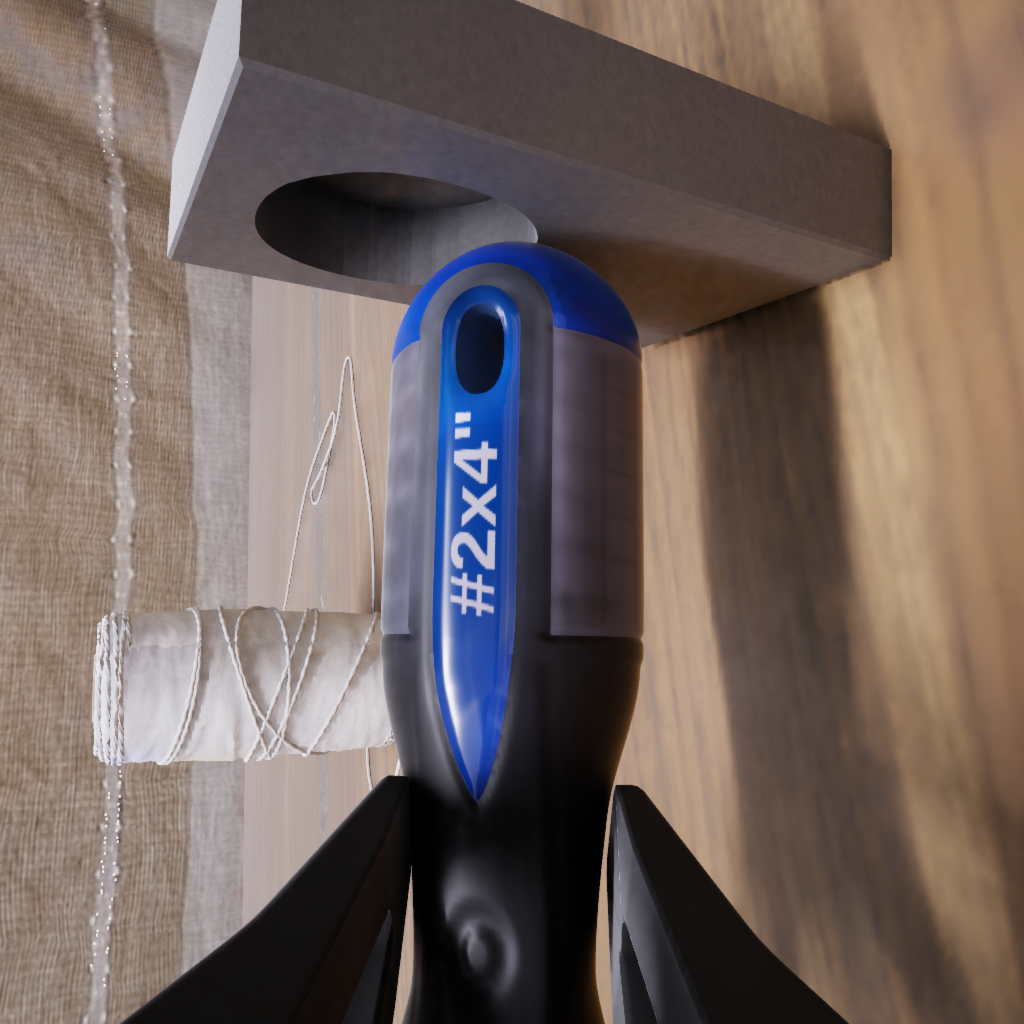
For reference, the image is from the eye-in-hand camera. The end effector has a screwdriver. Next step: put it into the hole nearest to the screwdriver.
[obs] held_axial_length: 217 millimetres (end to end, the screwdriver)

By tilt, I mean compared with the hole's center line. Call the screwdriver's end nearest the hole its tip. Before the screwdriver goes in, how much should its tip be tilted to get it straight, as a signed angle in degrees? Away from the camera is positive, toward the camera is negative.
-6°
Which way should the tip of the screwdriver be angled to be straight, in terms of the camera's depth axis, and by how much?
Toward the camera, 6°
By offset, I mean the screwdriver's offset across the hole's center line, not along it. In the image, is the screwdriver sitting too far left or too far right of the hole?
Right
